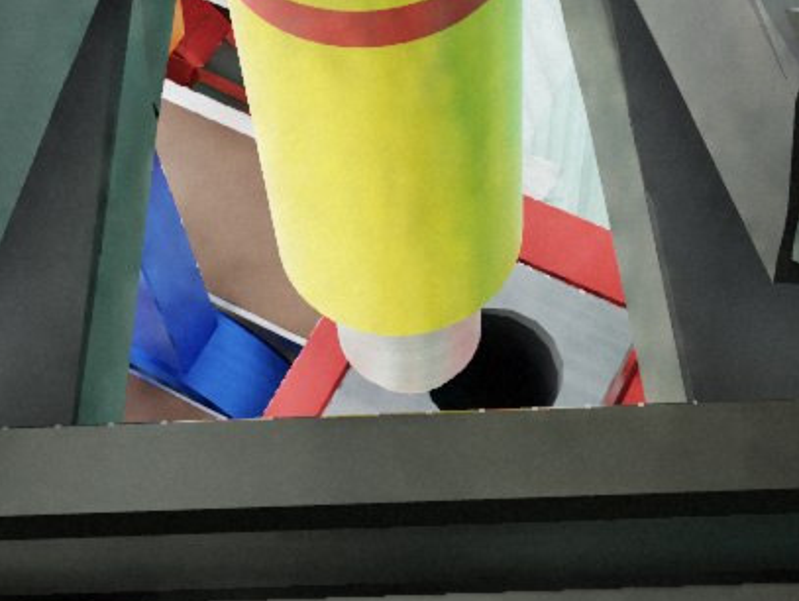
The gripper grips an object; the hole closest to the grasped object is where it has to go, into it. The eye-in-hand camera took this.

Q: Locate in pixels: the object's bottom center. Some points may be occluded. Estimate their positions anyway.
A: (410, 340)
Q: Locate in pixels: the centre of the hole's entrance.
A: (493, 369)
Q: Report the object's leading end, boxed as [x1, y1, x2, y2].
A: [346, 284, 475, 399]
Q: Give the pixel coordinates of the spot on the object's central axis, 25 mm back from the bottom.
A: (397, 204)
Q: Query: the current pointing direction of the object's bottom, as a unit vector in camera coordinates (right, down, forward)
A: [0.09, 0.60, 0.79]
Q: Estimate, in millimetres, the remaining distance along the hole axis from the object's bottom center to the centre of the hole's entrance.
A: 15 mm
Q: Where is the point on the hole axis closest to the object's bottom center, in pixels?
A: (488, 306)
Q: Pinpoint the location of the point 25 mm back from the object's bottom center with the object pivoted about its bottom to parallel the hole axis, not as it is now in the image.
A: (391, 216)
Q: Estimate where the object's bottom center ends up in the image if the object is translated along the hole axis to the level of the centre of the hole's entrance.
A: (420, 401)
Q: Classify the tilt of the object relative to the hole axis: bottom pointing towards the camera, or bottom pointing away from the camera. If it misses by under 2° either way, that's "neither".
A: Towards
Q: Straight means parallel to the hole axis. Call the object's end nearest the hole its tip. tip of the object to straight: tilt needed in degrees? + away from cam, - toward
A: +3°
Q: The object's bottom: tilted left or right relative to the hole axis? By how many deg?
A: 1° left
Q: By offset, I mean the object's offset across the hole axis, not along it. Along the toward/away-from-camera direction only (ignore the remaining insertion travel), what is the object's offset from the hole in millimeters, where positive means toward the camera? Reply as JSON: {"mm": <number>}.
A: {"mm": 3}
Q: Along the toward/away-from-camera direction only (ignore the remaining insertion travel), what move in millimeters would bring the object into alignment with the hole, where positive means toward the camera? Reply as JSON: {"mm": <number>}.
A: {"mm": -3}
